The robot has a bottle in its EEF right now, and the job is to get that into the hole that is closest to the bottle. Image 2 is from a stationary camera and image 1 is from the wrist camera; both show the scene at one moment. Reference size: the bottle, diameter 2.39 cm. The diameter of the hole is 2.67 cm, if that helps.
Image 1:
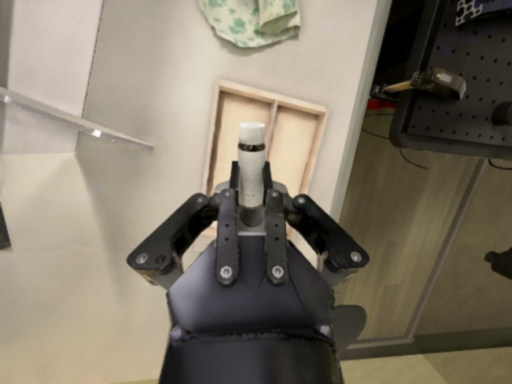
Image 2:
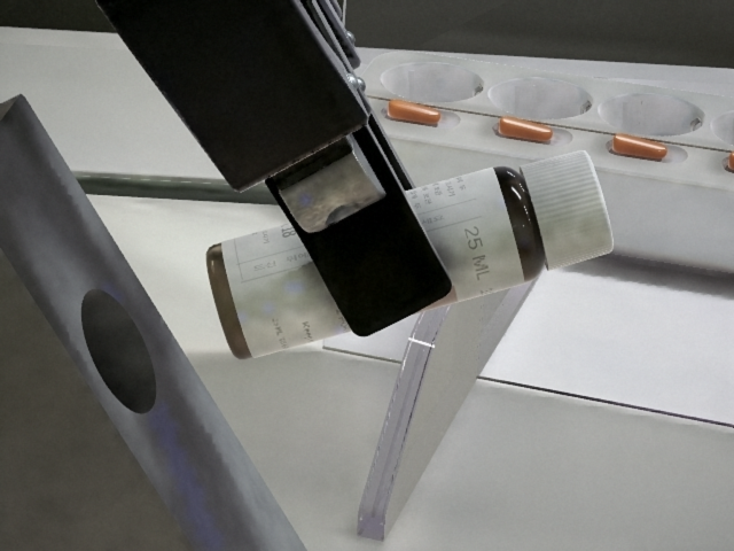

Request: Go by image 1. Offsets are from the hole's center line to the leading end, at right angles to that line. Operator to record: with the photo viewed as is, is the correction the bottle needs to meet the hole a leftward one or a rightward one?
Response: Rightward

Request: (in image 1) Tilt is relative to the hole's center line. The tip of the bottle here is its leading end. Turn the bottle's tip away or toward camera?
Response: away

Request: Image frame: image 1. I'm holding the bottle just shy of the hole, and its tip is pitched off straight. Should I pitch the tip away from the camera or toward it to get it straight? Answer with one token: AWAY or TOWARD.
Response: AWAY

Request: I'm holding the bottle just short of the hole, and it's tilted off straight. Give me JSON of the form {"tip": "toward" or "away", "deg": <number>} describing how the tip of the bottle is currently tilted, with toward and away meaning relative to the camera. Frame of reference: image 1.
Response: {"tip": "toward", "deg": 10}

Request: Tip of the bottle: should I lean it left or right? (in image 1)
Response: Left.

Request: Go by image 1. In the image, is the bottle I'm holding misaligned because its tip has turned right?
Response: Yes

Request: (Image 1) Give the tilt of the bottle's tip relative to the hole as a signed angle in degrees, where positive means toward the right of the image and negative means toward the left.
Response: +15°
